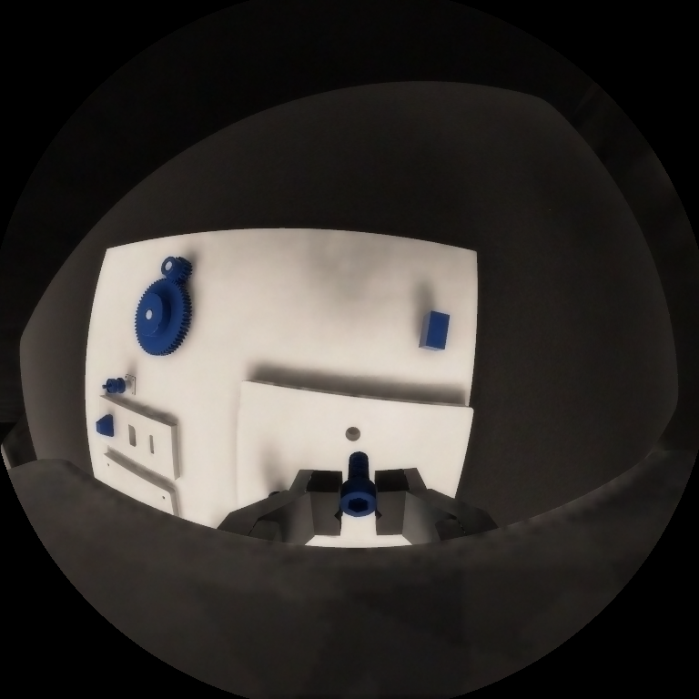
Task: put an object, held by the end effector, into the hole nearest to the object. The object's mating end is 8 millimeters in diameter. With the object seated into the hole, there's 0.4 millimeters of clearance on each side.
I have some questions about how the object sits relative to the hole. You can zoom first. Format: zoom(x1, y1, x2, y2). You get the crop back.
zoom(280, 370, 420, 510)
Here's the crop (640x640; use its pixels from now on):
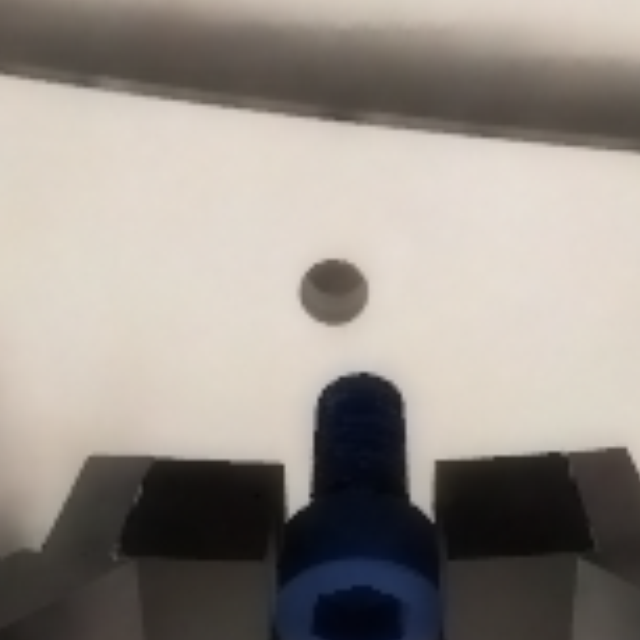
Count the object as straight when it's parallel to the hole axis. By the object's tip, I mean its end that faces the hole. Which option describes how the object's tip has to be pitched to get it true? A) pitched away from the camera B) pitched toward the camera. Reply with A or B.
A
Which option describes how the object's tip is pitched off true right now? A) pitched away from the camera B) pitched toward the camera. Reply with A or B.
B
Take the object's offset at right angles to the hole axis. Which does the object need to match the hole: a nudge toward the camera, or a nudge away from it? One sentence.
It needs a nudge away from the camera.
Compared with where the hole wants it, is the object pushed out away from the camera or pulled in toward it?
Pulled in
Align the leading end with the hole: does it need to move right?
No
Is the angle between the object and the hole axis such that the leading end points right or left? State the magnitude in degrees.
Left, 1°
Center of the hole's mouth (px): (333, 292)
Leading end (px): (360, 405)
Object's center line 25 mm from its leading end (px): (359, 589)
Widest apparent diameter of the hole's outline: 69 px
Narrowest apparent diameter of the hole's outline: 64 px
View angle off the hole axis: 16°
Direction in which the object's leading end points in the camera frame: [0.03, -0.17, 0.99]
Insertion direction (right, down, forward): [0.04, 0.05, 1.00]
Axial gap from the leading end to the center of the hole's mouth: 47.1 mm
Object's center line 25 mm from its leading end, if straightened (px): (359, 530)
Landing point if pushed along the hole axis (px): (360, 273)
